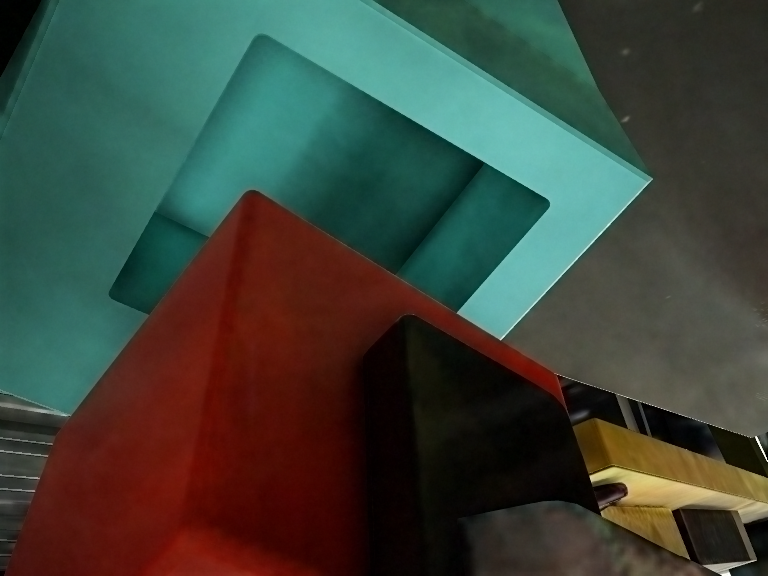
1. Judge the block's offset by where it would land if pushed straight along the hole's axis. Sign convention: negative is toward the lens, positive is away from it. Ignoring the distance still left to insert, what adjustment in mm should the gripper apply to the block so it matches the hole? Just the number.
-7

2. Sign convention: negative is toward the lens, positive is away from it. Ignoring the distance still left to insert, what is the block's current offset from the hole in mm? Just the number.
7

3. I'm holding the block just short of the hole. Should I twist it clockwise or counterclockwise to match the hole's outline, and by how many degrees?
Counterclockwise, 5 degrees.

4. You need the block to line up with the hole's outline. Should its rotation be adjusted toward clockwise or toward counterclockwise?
It should be adjusted toward counterclockwise.

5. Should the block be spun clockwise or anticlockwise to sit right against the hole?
anticlockwise

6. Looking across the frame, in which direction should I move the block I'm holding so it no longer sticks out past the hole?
To the right.

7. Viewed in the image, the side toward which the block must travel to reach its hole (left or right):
Right
